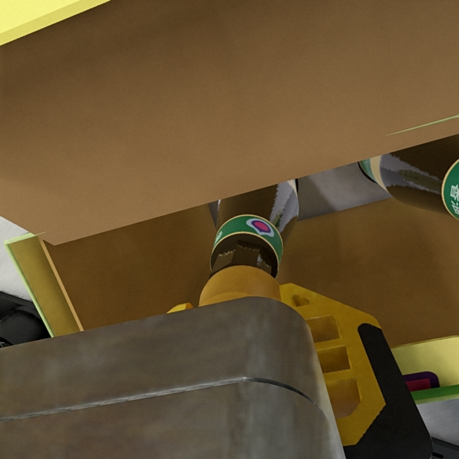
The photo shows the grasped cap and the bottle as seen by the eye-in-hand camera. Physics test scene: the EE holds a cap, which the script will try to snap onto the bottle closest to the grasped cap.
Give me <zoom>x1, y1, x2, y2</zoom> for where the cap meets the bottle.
<zoom>170, 200, 320, 350</zoom>
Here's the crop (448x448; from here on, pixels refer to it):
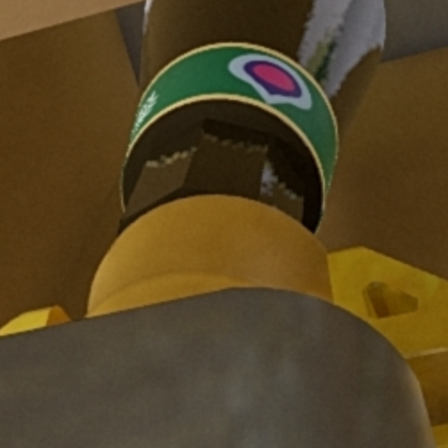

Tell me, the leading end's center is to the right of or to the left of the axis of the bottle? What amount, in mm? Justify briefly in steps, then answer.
Leading end at (219, 313), bottle at (200, 277)
Gap along the axis ≈ 16.1 mm
Pushed straight on, it lands at (230, 261)
Its miss has a component of 25.7 px to the right
Scale that way ≈ 6.94 px/mm
Offset = 25.7 / 6.94 = 3.7 mm
Answer: right, 3.7 mm

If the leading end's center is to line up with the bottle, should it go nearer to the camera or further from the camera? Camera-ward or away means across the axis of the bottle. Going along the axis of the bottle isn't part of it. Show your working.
Leading end at (219, 313), bottle at (200, 277)
Gap along the axis ≈ 16.1 mm
Pushed straight on, it lands at (230, 261)
Its miss has a component of 23.2 px nearer to the camera
Scale that way ≈ 6.28 px/mm
Offset = 23.2 / 6.28 = 3.7 mm
Answer: further

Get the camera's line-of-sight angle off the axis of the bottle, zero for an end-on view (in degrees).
27°
